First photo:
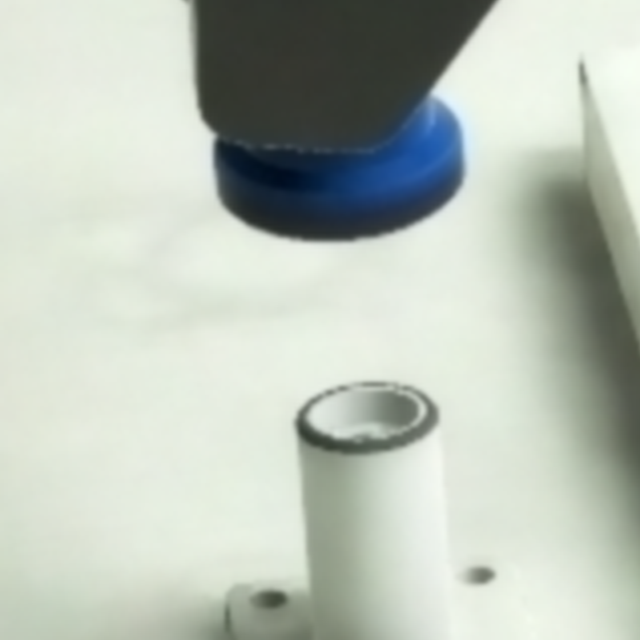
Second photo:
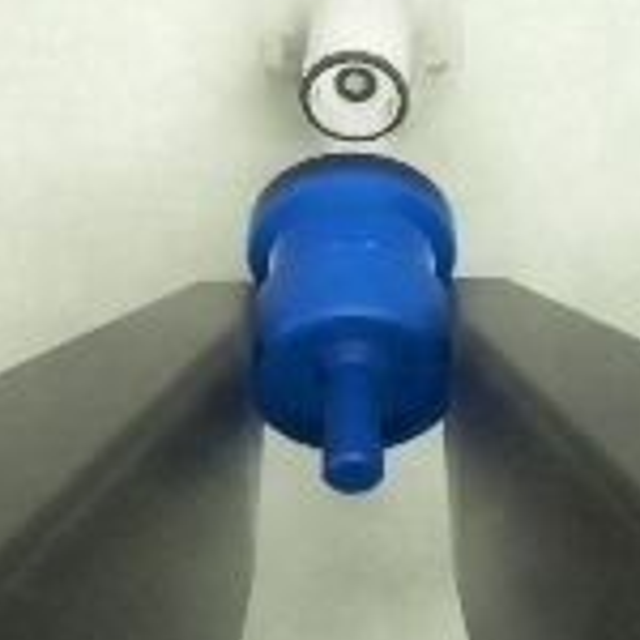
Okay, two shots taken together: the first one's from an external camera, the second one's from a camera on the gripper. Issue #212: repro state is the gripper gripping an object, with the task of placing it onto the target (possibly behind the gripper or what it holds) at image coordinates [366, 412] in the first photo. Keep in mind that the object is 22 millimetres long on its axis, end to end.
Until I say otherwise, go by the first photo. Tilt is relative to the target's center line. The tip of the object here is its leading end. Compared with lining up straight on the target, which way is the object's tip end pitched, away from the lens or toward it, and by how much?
Away from the lens, 3°
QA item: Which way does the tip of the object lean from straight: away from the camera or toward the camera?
The tip leans 3° away from the camera.
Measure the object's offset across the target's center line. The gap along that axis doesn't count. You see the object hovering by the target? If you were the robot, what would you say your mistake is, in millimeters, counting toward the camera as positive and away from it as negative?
+1 mm
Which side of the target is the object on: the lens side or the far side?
the lens side
